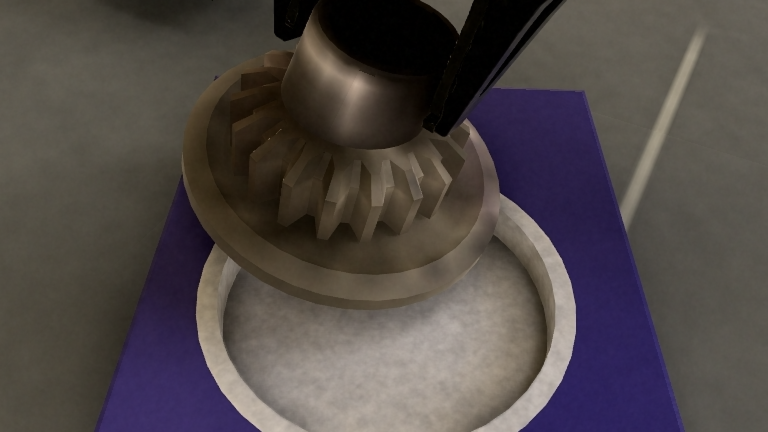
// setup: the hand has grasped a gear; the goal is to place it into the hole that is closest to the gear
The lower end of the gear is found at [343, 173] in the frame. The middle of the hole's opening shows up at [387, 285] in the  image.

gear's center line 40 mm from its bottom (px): [385, 45]
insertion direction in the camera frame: [-0.03, 0.71, 0.70]
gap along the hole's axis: 13.2 mm
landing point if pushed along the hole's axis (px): [344, 211]
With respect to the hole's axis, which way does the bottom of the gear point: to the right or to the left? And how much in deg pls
left, 13°
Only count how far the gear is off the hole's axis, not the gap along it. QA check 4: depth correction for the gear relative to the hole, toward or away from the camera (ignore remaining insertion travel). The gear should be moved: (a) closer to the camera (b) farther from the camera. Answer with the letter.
a
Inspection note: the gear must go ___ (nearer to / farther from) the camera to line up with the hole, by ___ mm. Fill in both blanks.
Nearer to, 25.2 mm
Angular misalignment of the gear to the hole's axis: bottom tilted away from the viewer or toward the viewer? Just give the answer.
away
